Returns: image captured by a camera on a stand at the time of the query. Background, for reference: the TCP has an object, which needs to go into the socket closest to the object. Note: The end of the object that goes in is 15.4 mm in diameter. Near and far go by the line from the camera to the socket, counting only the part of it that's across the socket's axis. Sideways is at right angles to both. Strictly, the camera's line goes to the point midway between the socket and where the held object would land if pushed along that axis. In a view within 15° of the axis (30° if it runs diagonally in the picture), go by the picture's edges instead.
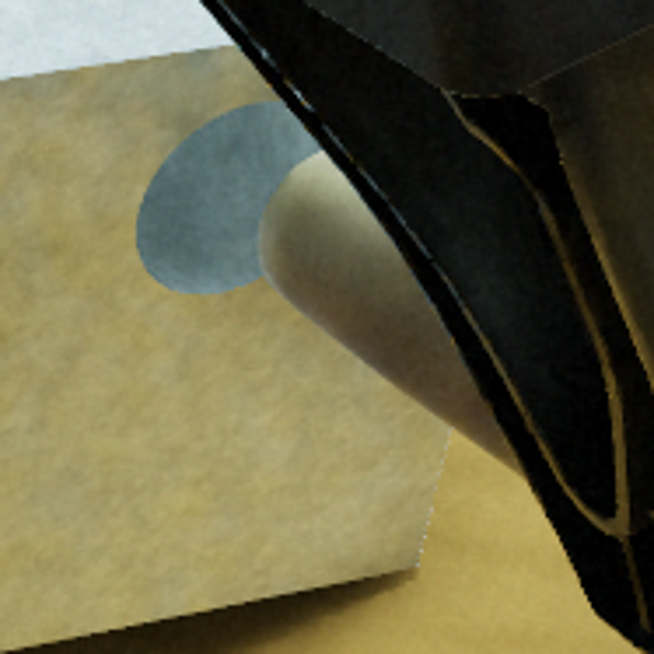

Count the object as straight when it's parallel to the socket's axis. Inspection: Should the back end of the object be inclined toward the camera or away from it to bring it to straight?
The back end should be inclined 7° away from the camera.

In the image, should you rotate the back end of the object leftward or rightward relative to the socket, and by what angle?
Leftward, 10°

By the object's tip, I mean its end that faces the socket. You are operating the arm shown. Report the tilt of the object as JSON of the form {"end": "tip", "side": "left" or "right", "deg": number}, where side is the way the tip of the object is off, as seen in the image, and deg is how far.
{"end": "tip", "side": "left", "deg": 10}

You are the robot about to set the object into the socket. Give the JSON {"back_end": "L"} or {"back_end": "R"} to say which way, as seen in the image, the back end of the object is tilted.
{"back_end": "R"}

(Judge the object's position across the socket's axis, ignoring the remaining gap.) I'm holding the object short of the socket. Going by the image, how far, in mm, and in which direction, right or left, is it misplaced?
3.7 mm, right

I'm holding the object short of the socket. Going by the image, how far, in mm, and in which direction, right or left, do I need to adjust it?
3.7 mm, left
